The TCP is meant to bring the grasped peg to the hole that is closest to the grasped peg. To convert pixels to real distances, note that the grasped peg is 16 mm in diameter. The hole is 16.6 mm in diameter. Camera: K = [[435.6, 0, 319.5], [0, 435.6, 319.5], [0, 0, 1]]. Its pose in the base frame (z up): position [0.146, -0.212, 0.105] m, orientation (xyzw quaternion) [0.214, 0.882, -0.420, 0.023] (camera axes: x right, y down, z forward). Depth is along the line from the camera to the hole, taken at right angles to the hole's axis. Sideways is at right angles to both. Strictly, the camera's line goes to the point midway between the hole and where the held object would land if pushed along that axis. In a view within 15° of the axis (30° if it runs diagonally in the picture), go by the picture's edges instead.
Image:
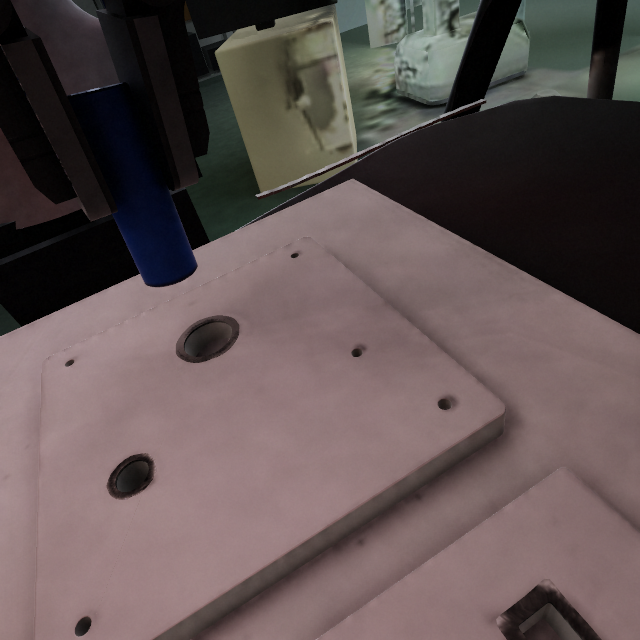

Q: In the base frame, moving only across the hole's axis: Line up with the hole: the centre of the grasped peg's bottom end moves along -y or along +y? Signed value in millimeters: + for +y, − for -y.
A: 0

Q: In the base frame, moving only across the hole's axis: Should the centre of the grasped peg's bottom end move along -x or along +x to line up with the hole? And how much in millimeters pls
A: 0 mm

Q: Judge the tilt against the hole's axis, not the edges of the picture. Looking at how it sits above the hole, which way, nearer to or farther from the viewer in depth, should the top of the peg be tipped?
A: Toward the viewer

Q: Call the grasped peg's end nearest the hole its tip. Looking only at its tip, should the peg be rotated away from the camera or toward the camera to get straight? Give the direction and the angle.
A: Away from the camera, 5°

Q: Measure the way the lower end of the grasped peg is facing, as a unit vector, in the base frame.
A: [0.08, 0.11, -0.99]

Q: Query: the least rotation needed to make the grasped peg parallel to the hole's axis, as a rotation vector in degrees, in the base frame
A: [-6, 5, 0]

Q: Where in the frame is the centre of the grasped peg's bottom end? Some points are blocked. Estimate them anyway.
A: [171, 274]

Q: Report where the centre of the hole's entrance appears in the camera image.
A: [207, 338]

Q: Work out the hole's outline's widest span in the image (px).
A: 52

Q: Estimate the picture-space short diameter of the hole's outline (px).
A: 30

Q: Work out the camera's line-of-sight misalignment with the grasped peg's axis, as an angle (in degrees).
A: 68

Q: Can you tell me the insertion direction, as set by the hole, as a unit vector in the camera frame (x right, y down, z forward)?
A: [0.22, 0.73, 0.65]

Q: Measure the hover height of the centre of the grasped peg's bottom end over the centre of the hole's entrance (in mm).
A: 27

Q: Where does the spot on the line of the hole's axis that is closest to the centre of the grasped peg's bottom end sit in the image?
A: [172, 274]

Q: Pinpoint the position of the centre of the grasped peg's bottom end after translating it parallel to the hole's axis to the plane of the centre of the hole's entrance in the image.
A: [206, 337]
